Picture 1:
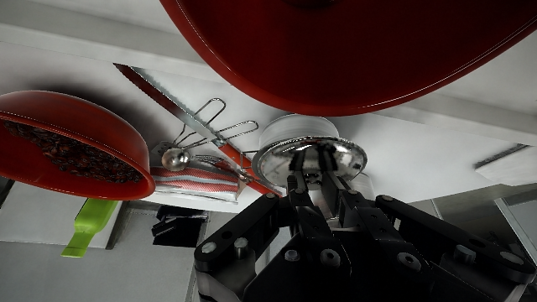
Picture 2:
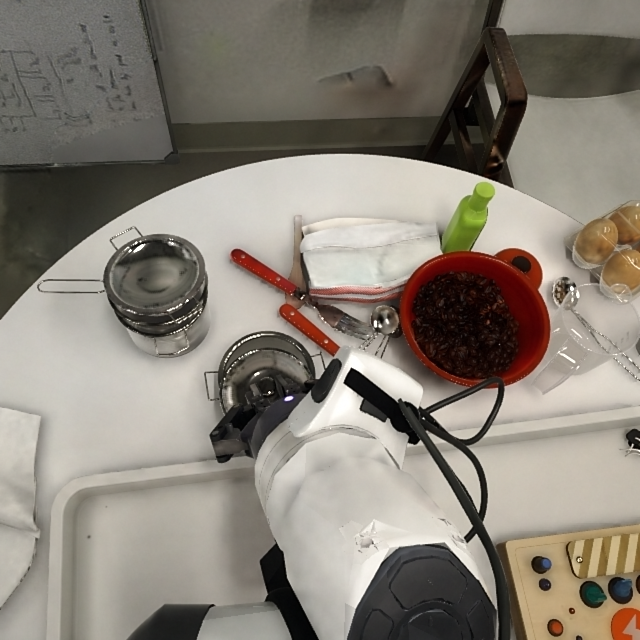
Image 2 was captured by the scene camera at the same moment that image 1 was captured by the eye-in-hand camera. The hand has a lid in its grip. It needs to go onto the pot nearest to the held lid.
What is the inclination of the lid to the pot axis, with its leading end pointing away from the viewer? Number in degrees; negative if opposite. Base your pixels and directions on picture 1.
-1
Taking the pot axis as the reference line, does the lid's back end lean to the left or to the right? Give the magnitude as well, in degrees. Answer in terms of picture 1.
0°
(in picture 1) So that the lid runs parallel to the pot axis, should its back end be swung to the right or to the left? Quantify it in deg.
0°
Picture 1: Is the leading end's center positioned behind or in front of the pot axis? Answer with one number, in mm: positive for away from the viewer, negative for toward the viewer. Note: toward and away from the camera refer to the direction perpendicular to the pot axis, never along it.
-19.2
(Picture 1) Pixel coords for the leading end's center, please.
(309, 167)
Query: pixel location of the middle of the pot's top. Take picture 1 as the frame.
(299, 169)
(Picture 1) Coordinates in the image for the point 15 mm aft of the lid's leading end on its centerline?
(311, 182)
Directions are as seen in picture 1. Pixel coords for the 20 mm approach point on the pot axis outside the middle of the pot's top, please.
(300, 187)
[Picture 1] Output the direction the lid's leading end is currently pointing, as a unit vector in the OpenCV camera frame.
[0.03, -0.83, 0.56]
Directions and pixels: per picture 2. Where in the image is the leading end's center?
(267, 392)
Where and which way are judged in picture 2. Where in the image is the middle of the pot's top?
(267, 374)
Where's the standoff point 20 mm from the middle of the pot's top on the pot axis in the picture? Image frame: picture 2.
(266, 367)
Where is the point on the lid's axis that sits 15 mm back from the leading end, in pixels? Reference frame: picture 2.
(267, 387)
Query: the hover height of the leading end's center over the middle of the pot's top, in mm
9.2 mm
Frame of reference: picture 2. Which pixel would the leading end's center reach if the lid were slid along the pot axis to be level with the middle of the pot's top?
(267, 395)
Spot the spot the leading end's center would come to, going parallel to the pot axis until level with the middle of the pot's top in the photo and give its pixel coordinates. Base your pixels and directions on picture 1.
(309, 158)
